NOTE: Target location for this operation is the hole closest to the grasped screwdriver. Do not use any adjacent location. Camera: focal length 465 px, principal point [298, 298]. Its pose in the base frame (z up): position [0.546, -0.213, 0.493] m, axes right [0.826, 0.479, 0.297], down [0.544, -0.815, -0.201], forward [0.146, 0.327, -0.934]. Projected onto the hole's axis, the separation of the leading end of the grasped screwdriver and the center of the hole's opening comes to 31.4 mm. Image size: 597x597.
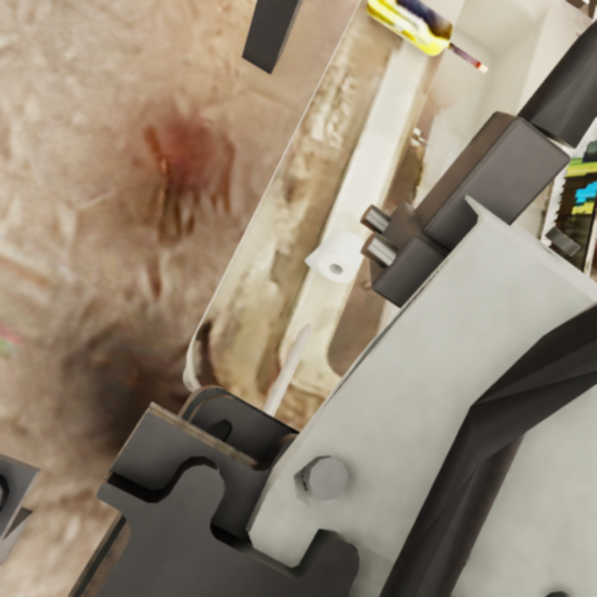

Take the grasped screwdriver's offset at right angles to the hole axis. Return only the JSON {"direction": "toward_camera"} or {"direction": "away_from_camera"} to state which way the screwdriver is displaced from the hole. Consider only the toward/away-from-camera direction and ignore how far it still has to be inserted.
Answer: {"direction": "away_from_camera"}

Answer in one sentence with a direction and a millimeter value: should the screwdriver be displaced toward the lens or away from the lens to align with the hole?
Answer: It should be displaced 3.5 mm toward the lens.

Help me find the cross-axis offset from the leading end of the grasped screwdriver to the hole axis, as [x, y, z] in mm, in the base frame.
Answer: [-0.9, 0.8, 3.3]

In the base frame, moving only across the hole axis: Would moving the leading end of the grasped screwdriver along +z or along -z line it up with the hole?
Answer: +z

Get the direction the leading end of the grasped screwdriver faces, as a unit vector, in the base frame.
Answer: [-0.02, 0.97, -0.22]

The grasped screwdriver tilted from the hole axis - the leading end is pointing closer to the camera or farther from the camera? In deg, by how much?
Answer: 1.4 degrees closer

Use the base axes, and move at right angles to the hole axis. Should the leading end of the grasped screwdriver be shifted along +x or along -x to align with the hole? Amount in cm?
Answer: 0.09 cm -x
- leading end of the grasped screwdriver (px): [309, 323]
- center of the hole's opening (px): [336, 269]
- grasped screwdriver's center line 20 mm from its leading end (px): [291, 361]
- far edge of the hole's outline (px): [334, 273]
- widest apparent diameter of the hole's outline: 15 px
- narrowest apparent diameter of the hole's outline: 9 px
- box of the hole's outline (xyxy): [329, 263, 343, 274]
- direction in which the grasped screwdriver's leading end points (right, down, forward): [0.38, -0.76, 0.53]
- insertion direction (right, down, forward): [0.39, -0.74, 0.54]
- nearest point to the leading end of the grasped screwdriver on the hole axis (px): [311, 320]
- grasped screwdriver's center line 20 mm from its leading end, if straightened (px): [291, 360]
